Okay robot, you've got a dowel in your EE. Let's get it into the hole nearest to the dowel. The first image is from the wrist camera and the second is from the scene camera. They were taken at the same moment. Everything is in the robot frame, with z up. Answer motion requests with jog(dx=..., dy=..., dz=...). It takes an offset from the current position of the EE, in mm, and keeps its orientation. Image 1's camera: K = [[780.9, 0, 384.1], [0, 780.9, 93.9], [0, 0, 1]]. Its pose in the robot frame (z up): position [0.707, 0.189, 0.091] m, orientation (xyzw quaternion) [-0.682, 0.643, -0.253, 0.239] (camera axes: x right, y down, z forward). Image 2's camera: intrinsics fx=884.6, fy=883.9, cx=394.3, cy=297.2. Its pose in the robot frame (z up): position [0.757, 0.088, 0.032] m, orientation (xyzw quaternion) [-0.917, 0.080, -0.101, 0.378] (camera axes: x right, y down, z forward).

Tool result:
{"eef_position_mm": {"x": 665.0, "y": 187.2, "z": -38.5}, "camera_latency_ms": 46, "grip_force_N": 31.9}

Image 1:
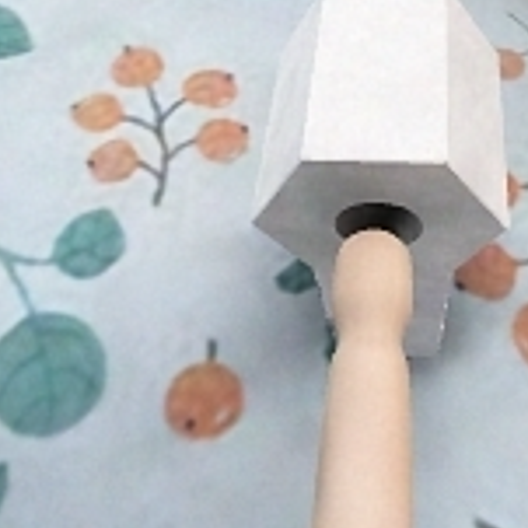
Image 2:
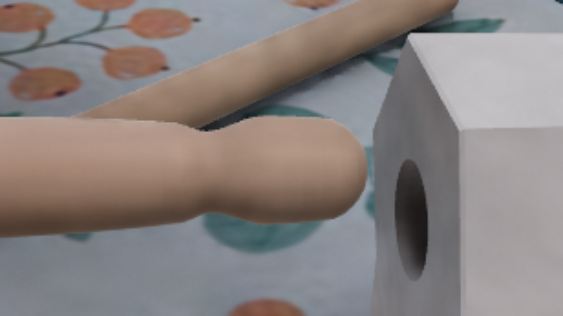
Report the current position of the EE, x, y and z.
{"x": 665.0, "y": 187.2, "z": -38.5}
